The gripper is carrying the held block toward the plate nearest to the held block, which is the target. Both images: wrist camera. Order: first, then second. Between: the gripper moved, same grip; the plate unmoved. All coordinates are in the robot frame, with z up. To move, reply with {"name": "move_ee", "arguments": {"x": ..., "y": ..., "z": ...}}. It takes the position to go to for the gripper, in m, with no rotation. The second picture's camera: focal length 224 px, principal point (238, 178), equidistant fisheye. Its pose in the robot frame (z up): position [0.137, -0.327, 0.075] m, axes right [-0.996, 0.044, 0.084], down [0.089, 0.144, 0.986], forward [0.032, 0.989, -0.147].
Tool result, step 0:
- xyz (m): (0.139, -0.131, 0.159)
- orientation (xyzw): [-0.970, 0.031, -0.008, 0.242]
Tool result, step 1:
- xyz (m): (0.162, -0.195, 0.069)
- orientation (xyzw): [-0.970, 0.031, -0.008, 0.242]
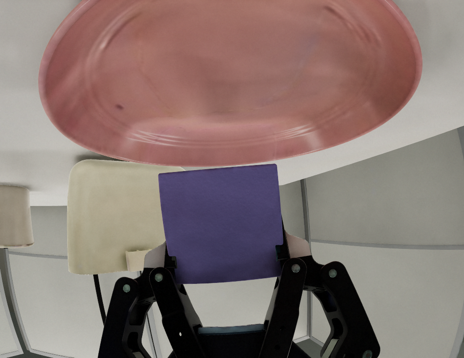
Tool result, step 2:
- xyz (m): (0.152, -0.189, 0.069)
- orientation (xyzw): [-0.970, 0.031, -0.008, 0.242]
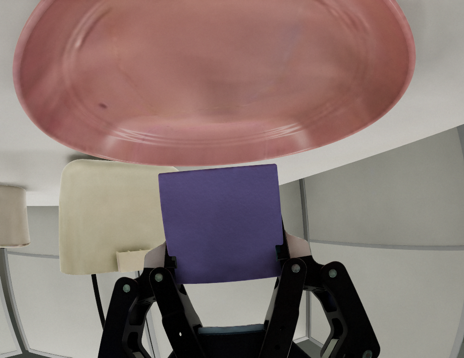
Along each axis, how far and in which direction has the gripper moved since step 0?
(0.013, -0.058, -0.090)
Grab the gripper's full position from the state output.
(0.152, -0.189, 0.069)
